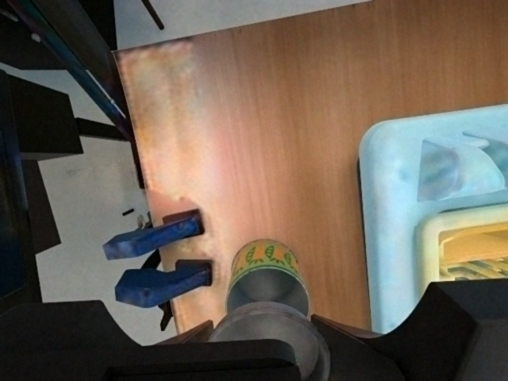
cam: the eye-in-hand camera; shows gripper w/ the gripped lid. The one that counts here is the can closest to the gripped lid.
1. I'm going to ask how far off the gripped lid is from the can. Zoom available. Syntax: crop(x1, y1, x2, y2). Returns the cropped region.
crop(160, 181, 360, 381)
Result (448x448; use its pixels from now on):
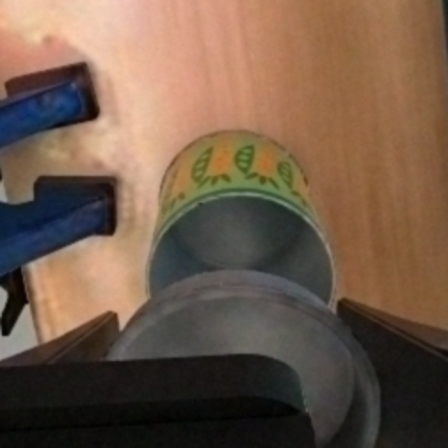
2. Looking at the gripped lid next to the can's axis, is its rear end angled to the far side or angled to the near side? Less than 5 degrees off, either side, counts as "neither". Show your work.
If it were straight, the gripped lid would be seen about 44° from end-on
It's seen about 46° from end-on
Its rear end leans 46 - 44 = 2° to the far side, so its leading end points to the near side
Answer: neither
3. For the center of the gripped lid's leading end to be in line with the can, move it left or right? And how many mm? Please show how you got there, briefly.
Leading end at (233, 377), can at (240, 282)
Gap along the axis ≈ 44.9 mm
Pushed straight in, it lands at (228, 263)
Its miss has a component of 11.2 px left
Scale that way ≈ 3.03 px/mm
Offset = 11.2 / 3.03 = 3.7 mm
Answer: 3.7 mm right
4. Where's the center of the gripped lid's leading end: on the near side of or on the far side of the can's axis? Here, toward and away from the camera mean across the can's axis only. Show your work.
Leading end at (233, 377), can at (240, 282)
Gap along the axis ≈ 44.9 mm
Pushed straight in, it lands at (228, 263)
Its miss has a component of 19.7 px to the near side
Scale that way ≈ 2.78 px/mm
Offset = 19.7 / 2.78 = 7.1 mm
Answer: Near side
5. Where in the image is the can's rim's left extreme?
(148, 286)
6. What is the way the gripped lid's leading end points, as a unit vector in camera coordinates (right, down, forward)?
[-0.01, -0.19, 0.98]
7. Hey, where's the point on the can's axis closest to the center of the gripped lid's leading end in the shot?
(250, 403)
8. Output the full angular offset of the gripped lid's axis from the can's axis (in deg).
3
